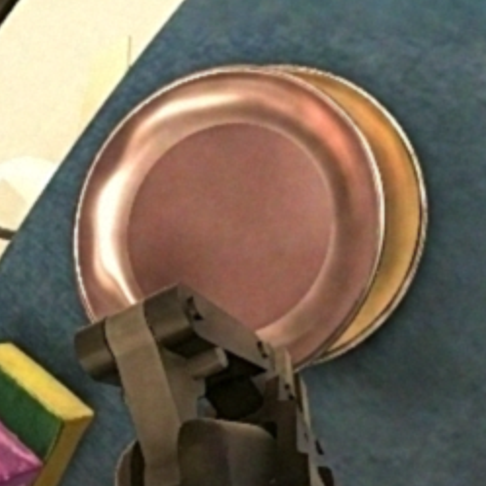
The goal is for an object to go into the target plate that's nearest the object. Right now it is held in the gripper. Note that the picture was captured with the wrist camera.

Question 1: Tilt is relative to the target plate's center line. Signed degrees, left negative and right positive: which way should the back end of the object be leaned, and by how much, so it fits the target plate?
+3.2°

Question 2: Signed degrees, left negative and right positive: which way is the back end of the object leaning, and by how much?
-3.2°

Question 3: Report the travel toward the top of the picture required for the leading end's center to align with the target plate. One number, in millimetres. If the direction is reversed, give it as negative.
7.8

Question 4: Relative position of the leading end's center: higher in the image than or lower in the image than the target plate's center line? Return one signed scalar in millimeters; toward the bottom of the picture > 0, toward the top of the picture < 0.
7.8

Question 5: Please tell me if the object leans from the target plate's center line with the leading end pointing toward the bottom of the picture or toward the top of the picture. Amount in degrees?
2.6° down
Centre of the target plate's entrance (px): (264, 210)
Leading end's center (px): (222, 226)
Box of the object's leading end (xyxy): [112, 106, 353, 358]
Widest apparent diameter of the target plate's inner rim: 299 px
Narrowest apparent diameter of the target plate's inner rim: 285 px
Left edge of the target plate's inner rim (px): (127, 218)
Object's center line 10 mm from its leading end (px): (213, 221)
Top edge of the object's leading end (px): (225, 107)
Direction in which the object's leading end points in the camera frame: [0.35, 0.16, 0.92]
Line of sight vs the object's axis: 24.6°

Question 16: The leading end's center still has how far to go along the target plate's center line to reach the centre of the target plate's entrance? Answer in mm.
Unclear from this far: probably 0 to 14 mm. A closer look would settle it.
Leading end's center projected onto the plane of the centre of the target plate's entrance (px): (228, 229)
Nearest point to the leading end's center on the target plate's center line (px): (259, 206)
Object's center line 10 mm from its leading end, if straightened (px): (215, 222)
